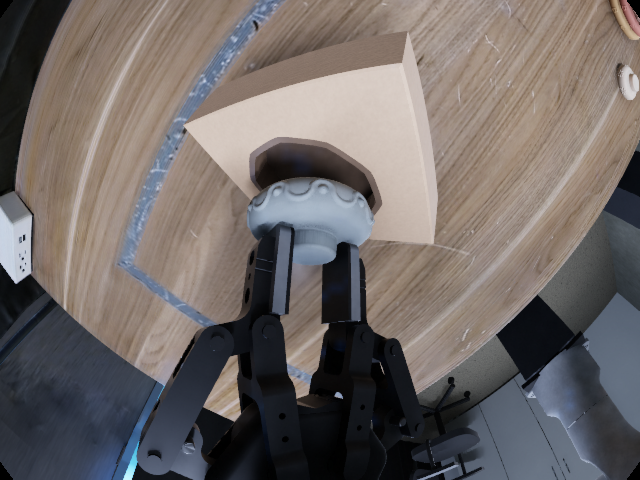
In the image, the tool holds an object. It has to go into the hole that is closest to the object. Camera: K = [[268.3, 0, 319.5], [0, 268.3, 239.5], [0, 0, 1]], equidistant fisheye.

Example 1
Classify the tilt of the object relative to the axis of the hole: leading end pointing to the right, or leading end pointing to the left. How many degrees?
Left, 16 degrees
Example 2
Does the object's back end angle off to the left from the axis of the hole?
No
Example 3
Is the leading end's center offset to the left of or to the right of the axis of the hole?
Right
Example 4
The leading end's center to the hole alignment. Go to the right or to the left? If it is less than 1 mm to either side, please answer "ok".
Left
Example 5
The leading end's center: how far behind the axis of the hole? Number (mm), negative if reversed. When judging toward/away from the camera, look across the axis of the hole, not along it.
0.3
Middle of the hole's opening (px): (311, 190)
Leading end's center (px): (310, 208)
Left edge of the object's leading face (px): (255, 201)
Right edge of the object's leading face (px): (362, 215)
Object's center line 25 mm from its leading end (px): (308, 254)
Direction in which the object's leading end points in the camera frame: [0.02, -0.91, 0.40]
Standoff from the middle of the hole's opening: 10.4 mm
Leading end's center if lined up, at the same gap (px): (305, 205)
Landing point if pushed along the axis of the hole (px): (316, 192)
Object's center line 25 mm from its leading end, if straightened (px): (293, 251)
